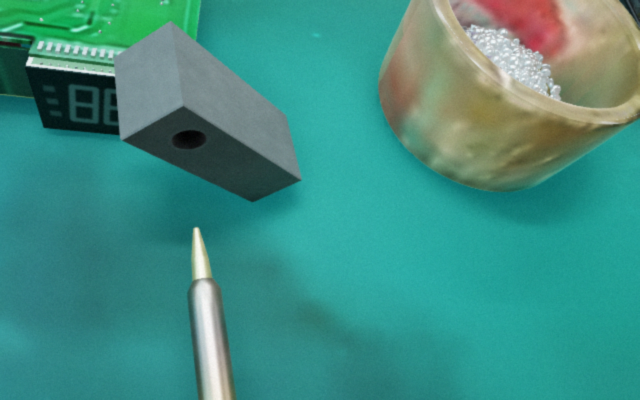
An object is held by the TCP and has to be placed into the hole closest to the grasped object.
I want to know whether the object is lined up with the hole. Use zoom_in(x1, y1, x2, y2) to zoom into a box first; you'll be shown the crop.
zoom_in(80, 100, 330, 350)
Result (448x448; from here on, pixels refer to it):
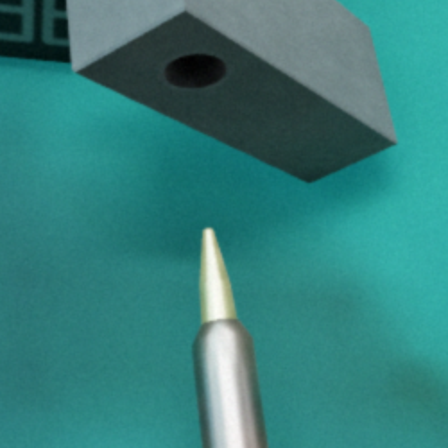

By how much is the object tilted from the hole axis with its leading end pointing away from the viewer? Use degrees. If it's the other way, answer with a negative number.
1

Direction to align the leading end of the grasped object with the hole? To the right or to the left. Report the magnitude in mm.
Right, 1 mm

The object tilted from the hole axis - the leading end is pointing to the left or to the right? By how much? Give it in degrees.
Right, 1°

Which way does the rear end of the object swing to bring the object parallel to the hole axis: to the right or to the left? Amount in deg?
Right, 1°

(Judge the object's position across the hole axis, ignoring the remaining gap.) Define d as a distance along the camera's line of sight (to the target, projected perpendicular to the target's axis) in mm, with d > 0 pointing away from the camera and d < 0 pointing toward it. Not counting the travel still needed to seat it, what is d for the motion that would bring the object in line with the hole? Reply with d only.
2

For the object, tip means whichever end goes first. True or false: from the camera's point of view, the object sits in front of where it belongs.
True
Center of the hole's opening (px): (195, 71)
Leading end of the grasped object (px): (207, 228)
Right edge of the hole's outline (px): (226, 68)
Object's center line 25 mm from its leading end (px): (230, 411)
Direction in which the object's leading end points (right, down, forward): [-0.22, -0.88, 0.42]
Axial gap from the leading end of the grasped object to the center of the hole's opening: 26 mm
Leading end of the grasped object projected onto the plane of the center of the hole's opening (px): (184, 64)
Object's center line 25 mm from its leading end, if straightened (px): (233, 411)
